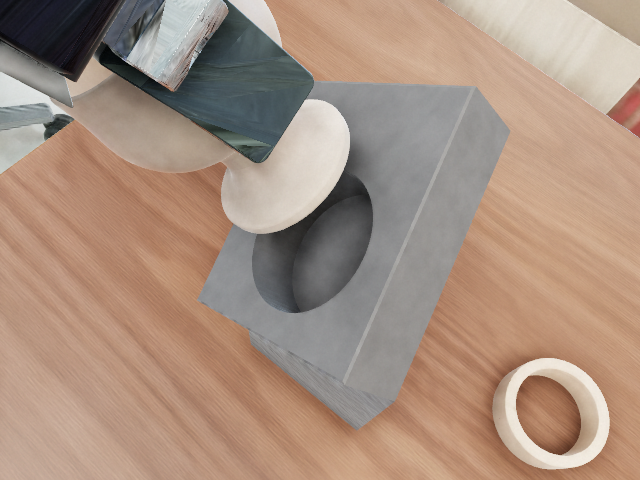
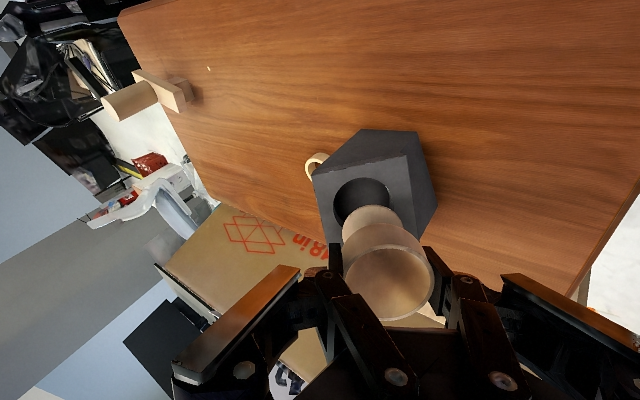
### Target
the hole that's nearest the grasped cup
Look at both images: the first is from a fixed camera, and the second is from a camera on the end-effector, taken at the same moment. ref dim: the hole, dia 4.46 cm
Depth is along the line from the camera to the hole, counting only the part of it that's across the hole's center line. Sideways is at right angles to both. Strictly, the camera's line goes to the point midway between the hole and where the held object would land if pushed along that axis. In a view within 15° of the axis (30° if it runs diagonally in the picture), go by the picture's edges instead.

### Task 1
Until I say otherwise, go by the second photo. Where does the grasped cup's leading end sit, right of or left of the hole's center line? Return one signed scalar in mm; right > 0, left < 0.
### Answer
+0.5
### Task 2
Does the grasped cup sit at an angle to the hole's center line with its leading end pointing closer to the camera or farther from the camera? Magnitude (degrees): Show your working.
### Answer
Leading end at (372, 231)
50 mm back along its center line: (384, 276)
If it were straight, that would be at (383, 265)
The difference has a component of 10.4 px farther from the camera
At about 1.75 px/mm, that's 10.4 / 1.75 = 5.9 mm
Its tail end leans asin(5.9 / 50) = 7° that way, so its leading end points closer to the camera
=> Closer, 7 deg
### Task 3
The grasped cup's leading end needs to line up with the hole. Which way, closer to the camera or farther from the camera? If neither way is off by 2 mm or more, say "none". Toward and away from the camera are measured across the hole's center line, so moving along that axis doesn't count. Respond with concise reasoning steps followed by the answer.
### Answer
The second photo: leading end at (372, 231), hole at (363, 207)
The first photo: leading end at (288, 169), hole at (308, 237)
Let g be the gap along the axis, d the offset away from the second photo's camera, and s the offset to the right in the second photo
s ≈ 0.5 mm
In the second photo it looks 17.7 mm out along the axis: 0.28 g + 0.96 d = 17.7
In the first photo it looks 14.1 mm out along the axis: 0.73 g + 0.18 d + 0.66 s = 14.1
Solving: g = 15.4 mm, d = 13.9 mm
=> Closer
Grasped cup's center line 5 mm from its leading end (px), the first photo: (277, 159)
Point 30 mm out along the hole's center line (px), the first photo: (232, 193)
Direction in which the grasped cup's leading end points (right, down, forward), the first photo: [0.56, 0.47, 0.68]
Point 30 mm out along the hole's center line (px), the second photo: (367, 220)
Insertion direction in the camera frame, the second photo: [0.06, -0.24, 0.97]
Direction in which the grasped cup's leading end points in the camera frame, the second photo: [0.05, -0.36, 0.93]
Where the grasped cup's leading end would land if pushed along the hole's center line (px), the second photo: (369, 224)
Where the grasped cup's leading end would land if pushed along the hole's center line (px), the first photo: (322, 193)
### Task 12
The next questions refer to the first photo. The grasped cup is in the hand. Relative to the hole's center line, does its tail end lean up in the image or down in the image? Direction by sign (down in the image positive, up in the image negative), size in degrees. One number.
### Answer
-7
